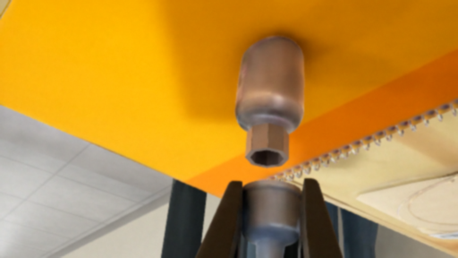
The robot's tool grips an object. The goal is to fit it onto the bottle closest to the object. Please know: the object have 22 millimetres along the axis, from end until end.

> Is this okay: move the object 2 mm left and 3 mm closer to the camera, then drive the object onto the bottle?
Not yet. That move goes the wrong way. Move the object 2 mm left and 3 mm farther from the camera. Then guide it straight on.
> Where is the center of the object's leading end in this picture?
(271, 192)
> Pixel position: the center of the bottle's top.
(266, 158)
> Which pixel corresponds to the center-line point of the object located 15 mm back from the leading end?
(269, 245)
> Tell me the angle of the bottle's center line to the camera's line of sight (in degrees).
62°
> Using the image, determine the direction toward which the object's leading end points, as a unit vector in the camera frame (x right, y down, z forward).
[0.08, -0.85, 0.52]
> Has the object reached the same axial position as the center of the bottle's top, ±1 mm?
no
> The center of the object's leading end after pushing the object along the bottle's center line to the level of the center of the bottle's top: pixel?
(272, 154)
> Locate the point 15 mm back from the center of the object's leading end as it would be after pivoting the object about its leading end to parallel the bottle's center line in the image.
(269, 245)
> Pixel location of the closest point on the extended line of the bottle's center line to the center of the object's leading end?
(265, 195)
